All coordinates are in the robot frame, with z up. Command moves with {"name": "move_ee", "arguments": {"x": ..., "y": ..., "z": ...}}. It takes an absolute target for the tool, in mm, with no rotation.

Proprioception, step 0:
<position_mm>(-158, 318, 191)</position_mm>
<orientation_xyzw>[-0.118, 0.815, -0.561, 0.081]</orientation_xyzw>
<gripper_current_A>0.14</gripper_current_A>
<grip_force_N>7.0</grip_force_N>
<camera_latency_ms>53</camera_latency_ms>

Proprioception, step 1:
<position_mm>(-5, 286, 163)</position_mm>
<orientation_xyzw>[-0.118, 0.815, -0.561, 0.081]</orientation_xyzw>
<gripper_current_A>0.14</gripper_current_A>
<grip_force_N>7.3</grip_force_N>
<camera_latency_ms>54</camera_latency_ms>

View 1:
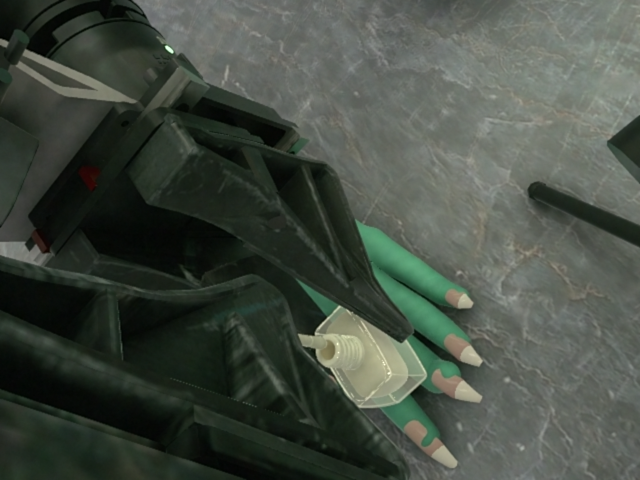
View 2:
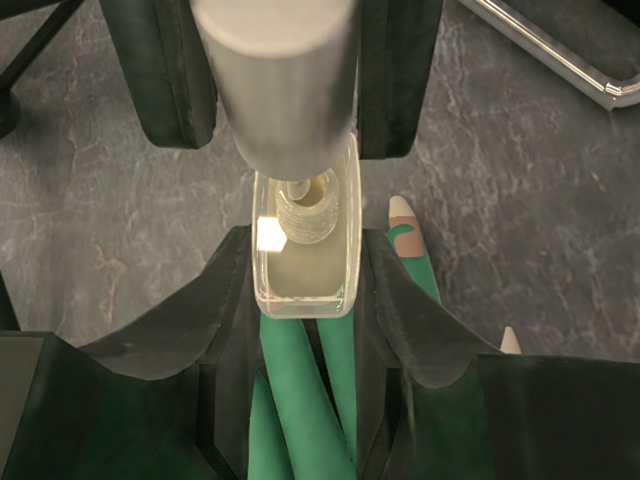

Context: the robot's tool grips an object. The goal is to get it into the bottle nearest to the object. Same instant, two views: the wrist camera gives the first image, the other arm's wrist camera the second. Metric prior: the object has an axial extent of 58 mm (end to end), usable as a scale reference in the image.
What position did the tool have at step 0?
(-158, 318, 191)
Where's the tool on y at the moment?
286 mm
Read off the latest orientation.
[-0.118, 0.815, -0.561, 0.081]
